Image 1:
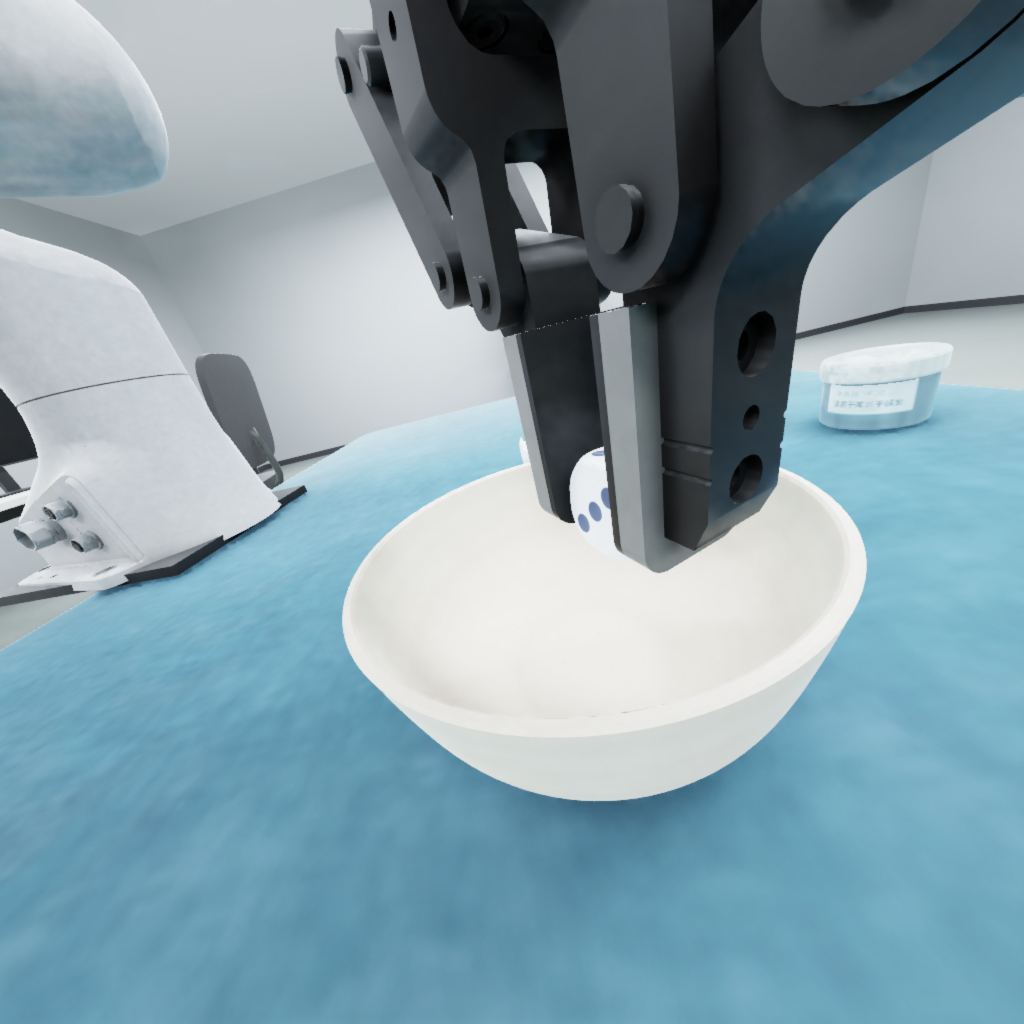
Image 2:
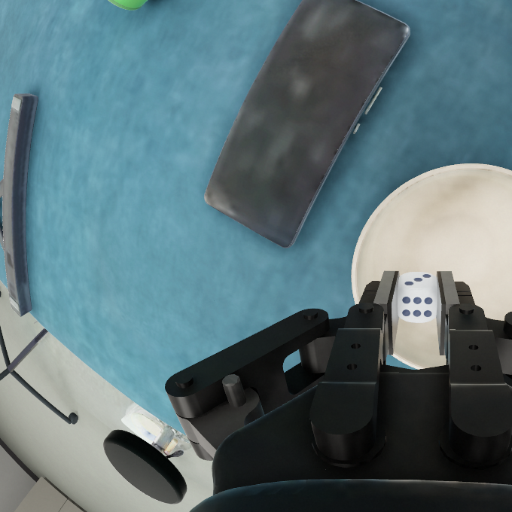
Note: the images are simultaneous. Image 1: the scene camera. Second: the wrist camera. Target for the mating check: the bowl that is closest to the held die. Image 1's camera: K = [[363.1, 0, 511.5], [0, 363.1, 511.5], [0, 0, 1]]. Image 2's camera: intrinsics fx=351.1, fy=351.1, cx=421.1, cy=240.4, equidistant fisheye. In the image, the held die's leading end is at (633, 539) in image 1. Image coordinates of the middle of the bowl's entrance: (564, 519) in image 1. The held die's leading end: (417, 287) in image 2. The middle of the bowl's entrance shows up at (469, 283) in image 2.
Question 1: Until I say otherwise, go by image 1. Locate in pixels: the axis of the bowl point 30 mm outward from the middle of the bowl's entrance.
(541, 406)
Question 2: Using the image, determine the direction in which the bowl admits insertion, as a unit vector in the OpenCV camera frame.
[0.23, 0.88, 0.41]
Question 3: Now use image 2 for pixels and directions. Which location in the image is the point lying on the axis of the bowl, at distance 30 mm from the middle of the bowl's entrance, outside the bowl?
(480, 311)
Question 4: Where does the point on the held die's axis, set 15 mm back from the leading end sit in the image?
(417, 303)
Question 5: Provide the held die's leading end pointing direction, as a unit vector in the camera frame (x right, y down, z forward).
[-0.02, -0.36, 0.93]
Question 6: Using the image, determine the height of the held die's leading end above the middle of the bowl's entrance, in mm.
4 mm
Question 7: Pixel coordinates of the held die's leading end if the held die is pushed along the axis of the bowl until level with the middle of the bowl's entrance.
(417, 283)
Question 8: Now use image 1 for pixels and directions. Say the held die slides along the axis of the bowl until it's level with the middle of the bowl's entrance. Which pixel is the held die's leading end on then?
(635, 555)
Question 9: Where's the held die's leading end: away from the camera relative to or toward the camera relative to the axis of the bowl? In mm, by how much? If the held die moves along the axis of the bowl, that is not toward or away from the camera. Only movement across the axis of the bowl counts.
Toward, 21 mm
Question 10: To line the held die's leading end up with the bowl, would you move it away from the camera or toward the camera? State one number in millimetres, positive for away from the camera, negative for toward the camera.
+21
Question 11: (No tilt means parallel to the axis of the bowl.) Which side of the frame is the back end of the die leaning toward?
Right
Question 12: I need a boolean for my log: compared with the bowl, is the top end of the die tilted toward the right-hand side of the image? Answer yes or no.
yes
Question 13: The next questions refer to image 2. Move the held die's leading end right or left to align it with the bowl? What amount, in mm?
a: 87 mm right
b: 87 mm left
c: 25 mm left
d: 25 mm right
d
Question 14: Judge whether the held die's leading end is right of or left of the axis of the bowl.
Left
